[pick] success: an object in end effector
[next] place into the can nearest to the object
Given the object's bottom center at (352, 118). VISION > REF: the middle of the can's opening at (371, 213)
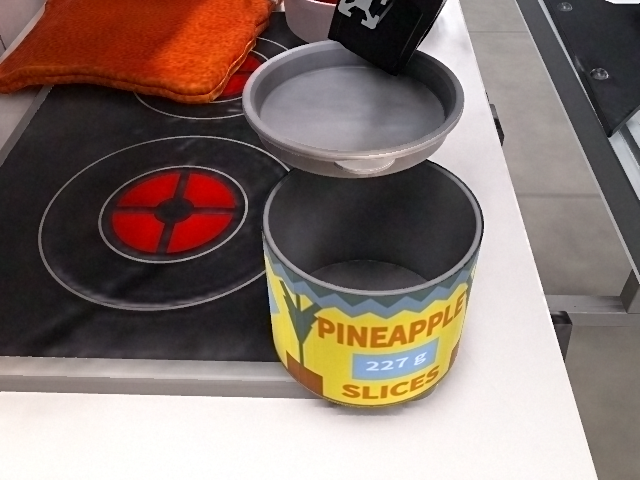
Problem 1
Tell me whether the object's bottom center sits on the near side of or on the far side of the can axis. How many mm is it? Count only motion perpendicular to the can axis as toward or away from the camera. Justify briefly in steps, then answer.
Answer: Bottom at (352, 118), can at (371, 213)
Gap along the axis ≈ 13.3 mm
Pushed straight in, it lands at (351, 154)
Its miss has a component of 57.5 px to the far side
Scale that way ≈ 2.08 px/mm
Offset = 57.5 / 2.08 = 27.6 mm
So: Far side, 27.6 mm

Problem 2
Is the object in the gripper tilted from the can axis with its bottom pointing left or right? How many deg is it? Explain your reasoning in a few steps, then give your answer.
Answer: Bottom at (352, 118)
10 mm back along its center line: (352, 89)
If it were straight, that would be at (352, 89)
The difference has a component of 0.2 px left
At about 3.43 px/mm, that's 0.2 / 3.43 = 0.1 mm
Its rear end leans asin(0.1 / 10) = 1° that way, so its bottom points right
So: Right, 1 deg
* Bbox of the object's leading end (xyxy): [256, 70, 449, 178]
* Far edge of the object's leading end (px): (354, 70)
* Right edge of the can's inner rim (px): (476, 216)
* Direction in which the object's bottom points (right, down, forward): [0.02, 0.72, 0.69]
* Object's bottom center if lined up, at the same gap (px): (373, 176)
